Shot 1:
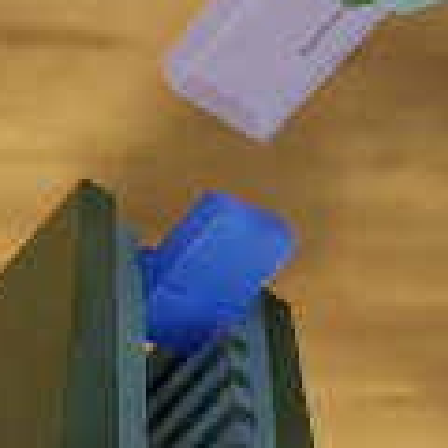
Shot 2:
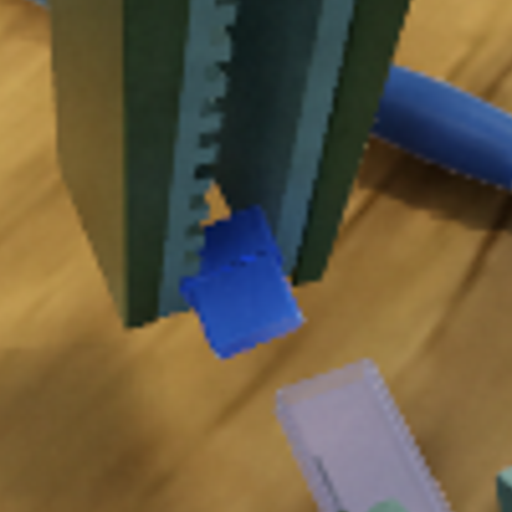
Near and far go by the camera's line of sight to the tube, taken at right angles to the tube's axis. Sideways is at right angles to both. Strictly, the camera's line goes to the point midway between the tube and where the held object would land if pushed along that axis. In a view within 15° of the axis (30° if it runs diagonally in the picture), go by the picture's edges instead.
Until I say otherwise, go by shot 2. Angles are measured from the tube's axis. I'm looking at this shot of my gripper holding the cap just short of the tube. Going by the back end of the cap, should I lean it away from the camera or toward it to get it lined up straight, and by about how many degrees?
Away from the camera, 6°
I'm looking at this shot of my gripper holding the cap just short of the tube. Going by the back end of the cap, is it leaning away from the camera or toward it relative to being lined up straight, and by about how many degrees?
Toward the camera, 6°
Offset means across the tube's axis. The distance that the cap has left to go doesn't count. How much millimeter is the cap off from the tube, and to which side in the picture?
4 mm to the left
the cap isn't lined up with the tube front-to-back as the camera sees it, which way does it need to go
back, away from the camera
